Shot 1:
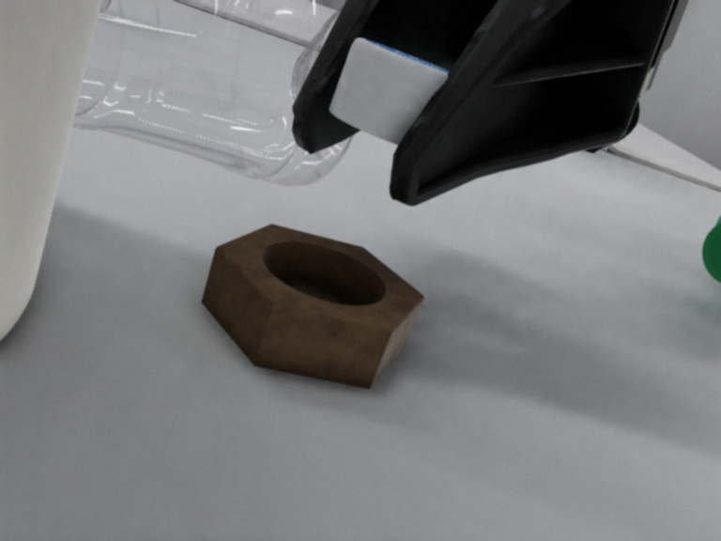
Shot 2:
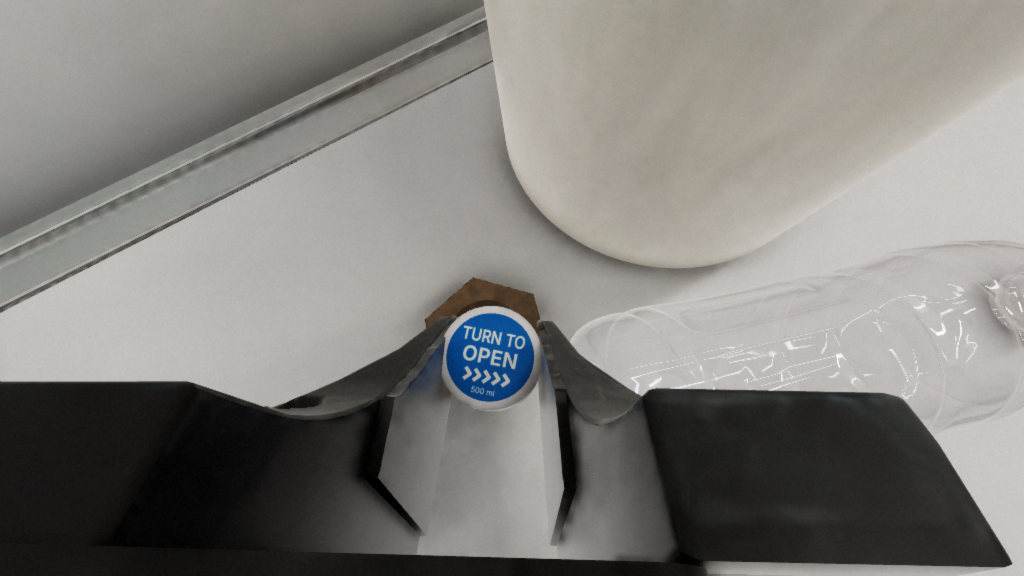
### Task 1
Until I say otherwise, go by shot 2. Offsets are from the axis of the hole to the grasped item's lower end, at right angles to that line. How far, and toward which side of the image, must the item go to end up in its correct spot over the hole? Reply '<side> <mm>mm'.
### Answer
left 6mm
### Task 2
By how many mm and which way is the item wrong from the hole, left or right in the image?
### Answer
6 mm right
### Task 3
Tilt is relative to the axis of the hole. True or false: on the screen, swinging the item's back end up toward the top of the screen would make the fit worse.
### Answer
False
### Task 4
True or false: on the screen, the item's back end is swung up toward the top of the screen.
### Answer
False
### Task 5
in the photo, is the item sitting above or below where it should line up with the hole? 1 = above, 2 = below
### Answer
2
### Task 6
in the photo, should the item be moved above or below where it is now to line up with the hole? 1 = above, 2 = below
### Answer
1
